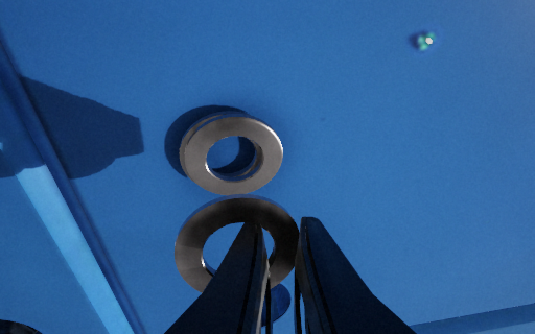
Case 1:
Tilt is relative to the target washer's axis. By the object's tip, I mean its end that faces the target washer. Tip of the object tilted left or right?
Left
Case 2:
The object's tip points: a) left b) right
a
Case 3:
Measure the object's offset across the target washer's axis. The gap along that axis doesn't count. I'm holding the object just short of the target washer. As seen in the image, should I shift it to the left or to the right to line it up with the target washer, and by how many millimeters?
To the right, 2.0 mm
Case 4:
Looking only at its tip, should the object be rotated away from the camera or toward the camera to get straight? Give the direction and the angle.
Toward the camera, 10.4°
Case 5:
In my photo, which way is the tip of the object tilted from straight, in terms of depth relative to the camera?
Away from the camera
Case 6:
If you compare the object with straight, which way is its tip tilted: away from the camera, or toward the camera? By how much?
Away from the camera, 10.4 degrees
